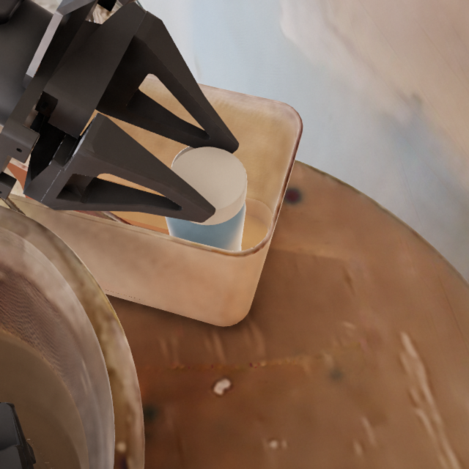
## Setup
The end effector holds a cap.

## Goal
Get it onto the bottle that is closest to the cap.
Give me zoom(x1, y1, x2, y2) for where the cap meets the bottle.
zoom(130, 60, 340, 270)
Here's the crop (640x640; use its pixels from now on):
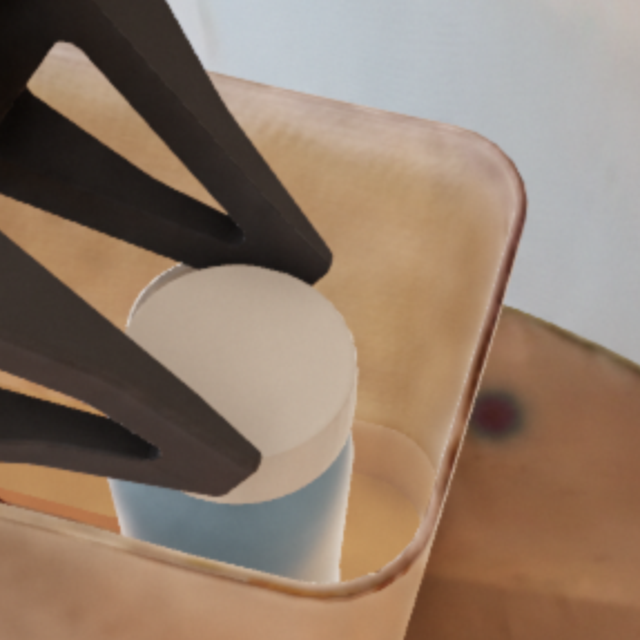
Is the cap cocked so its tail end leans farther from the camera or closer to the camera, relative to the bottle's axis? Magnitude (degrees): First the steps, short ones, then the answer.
If it were straight, the cap would be seen about 35° from end-on
It's seen about 34° from end-on
Its tail end leans 35 - 34 = 1° closer to the camera, so its leading end points farther from the camera
So: 1 degree closer
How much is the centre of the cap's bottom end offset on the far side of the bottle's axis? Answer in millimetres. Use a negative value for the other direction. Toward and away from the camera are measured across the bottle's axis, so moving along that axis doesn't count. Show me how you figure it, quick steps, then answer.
Leading end at (238, 404), bottle at (221, 328)
Gap along the axis ≈ 1.0 mm
Pushed straight on, it lands at (238, 407)
Its miss has a component of 79.5 px closer to the camera
Scale that way ≈ 4.58 px/mm
Offset = 79.5 / 4.58 = 17.4 mm
So: -17.4
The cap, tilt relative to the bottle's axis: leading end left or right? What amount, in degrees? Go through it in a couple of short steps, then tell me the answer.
Leading end at (238, 404)
10 mm back along its center line: (237, 371)
If it were straight, that would be at (236, 370)
The difference has a component of 0.9 px right
At about 5.85 px/mm, that's 0.9 / 5.85 = 0.2 mm
Its tail end leans asin(0.2 / 10) = 1° that way, so its leading end points left
So: 1 degree left
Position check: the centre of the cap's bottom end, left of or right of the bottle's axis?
right
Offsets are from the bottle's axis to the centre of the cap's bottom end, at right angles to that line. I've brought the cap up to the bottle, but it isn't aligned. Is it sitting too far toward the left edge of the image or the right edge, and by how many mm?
The right edge, 2.2 mm
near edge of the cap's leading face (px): (243, 504)
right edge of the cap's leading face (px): (354, 399)
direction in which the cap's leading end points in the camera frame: [-0.02, 0.50, 0.87]
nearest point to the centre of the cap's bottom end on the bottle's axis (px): (221, 325)
